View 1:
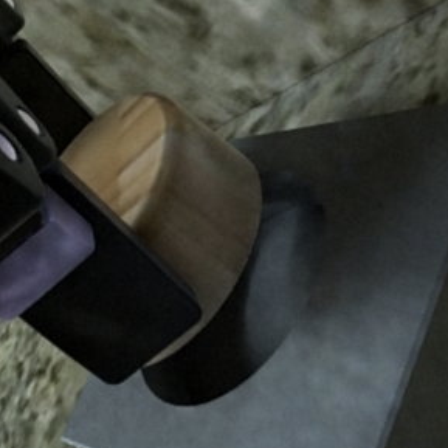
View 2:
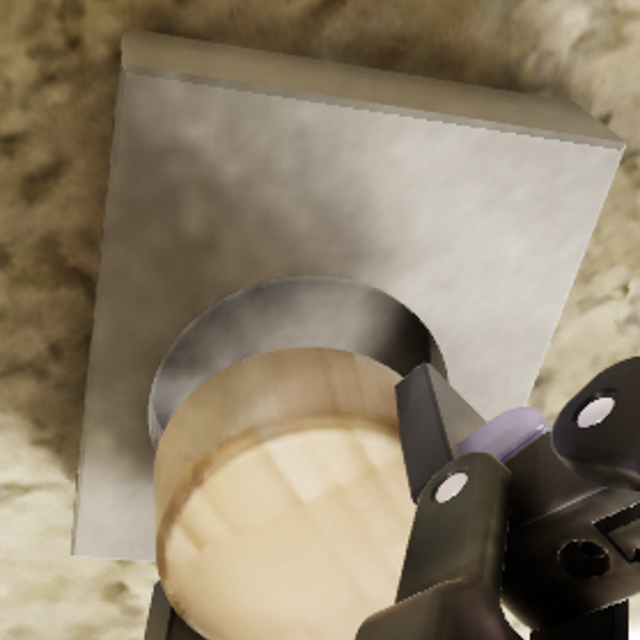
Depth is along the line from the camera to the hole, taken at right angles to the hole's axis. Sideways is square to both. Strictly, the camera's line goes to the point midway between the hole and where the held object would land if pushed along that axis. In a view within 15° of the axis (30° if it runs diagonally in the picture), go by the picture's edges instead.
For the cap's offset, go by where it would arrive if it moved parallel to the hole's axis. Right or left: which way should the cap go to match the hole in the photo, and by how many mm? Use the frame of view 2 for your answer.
Right, 2.7 mm
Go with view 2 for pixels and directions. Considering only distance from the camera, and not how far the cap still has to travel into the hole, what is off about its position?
It is too far from the camera
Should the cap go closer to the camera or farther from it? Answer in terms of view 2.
Closer
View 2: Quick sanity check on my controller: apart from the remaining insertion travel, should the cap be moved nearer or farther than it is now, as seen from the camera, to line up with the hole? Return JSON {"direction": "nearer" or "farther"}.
{"direction": "nearer"}
